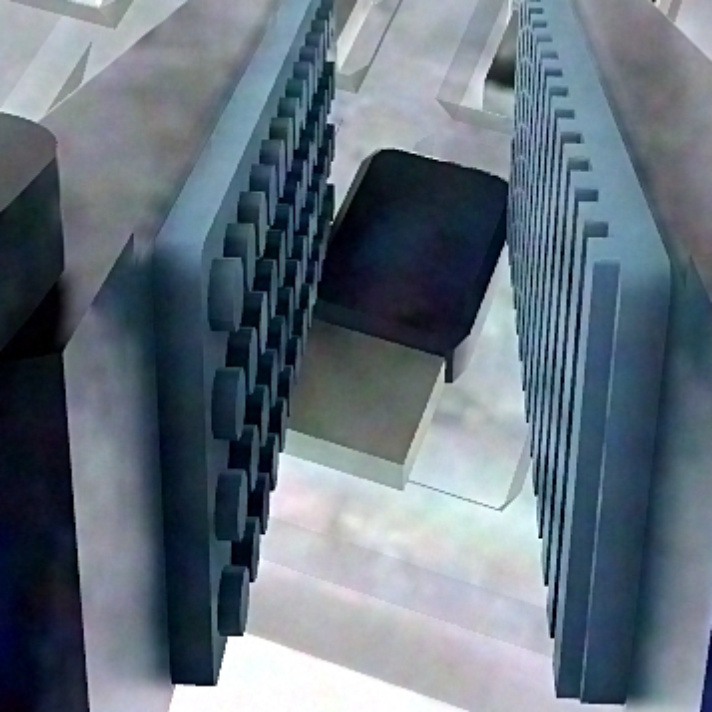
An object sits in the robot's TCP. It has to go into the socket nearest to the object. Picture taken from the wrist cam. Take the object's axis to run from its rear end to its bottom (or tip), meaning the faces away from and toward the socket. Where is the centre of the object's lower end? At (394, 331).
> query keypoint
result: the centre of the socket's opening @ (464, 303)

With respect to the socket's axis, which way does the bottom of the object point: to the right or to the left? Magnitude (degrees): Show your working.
Bottom at (394, 331)
10 mm back along its center line: (392, 263)
If it were straight, that would be at (392, 267)
The difference has a component of 0.4 px to the right
At about 12.61 px/mm, that's 0.4 / 12.61 = 0.0 mm
Its rear end leans asin(0.0 / 10) = 0° that way
Answer: 0 degrees
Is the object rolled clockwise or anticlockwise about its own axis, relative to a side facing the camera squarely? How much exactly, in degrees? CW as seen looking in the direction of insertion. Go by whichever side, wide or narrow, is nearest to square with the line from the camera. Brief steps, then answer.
Across its bottom, its midline runs from (315, 308) to (474, 355)
Square to the camera, that would run from (309, 332) to (478, 329)
So it's rolled about 21° clockwise
Answer: clockwise, 21 degrees
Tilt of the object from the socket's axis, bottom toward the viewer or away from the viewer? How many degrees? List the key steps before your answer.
Bottom at (394, 331)
10 mm back along its center line: (392, 263)
If it were straight, that would be at (392, 267)
The difference has a component of 4.5 px away from the viewer
At about 10.58 px/mm, that's 4.5 / 10.58 = 0.4 mm
Its rear end leans asin(0.4 / 10) = 2° that way, so its bottom points toward the viewer
Answer: toward, 2 degrees
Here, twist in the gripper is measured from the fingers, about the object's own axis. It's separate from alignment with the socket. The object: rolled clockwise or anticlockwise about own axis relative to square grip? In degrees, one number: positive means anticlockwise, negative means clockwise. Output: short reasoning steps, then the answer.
Across its bottom, its midline runs from (315, 308) to (474, 355)
Square in the fingers, that would run from (309, 328) to (478, 333)
So it's rolled about 17° clockwise
Answer: -17
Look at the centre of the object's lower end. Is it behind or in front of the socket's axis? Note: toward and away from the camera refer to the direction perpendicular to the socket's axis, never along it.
in front
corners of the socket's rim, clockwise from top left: (422, 128), (622, 182), (514, 512), (285, 439)
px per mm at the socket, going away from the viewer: 9.8
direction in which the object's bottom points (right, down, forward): [0.00, 0.59, 0.81]
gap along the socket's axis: 1.2 mm
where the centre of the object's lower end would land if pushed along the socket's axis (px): (394, 338)
